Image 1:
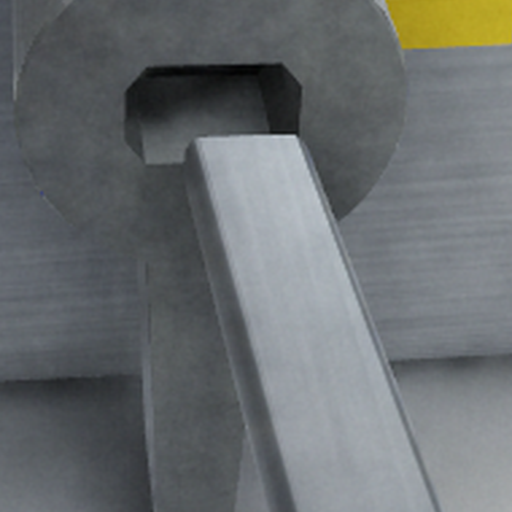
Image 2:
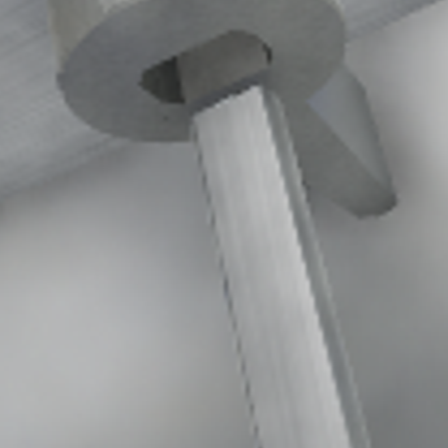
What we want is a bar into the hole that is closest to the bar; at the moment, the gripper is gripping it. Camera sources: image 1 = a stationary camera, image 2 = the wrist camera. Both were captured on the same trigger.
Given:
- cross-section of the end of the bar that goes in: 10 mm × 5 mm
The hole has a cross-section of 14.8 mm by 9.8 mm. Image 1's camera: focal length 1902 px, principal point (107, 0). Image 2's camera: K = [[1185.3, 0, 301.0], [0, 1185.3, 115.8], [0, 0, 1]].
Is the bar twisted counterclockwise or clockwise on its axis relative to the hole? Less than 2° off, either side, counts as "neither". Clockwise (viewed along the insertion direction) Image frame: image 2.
neither

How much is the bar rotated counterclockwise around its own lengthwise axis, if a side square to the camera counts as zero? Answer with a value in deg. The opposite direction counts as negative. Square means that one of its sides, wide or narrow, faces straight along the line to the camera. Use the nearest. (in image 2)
20

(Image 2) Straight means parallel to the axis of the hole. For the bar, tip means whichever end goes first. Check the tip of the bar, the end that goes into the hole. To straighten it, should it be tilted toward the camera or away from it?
Toward the camera

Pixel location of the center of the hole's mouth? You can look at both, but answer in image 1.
(212, 114)

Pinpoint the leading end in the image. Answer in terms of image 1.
(243, 155)

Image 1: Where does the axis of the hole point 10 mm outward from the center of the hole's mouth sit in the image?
(226, 184)

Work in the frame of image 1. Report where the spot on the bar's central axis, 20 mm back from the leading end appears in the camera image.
(286, 293)

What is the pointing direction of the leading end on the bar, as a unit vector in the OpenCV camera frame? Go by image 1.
[-0.09, -0.42, 0.90]

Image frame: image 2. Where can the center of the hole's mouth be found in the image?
(206, 68)

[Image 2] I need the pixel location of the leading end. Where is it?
(233, 104)

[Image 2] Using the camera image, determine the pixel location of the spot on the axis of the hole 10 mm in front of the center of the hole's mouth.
(223, 144)

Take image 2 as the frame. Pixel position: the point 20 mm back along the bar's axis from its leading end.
(269, 260)

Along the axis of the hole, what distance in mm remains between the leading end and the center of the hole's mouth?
5.4 mm

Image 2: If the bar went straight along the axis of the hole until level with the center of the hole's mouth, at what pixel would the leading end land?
(223, 63)

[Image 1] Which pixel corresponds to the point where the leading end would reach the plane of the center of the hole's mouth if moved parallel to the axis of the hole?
(235, 118)

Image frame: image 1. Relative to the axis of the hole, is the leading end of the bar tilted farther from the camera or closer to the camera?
farther

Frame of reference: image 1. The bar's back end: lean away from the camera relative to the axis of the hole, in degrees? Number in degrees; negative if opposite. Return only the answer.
-5

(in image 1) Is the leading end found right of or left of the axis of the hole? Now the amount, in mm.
1.8 mm right

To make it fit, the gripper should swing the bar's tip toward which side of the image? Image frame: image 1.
Right

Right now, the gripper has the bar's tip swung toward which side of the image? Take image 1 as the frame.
Left
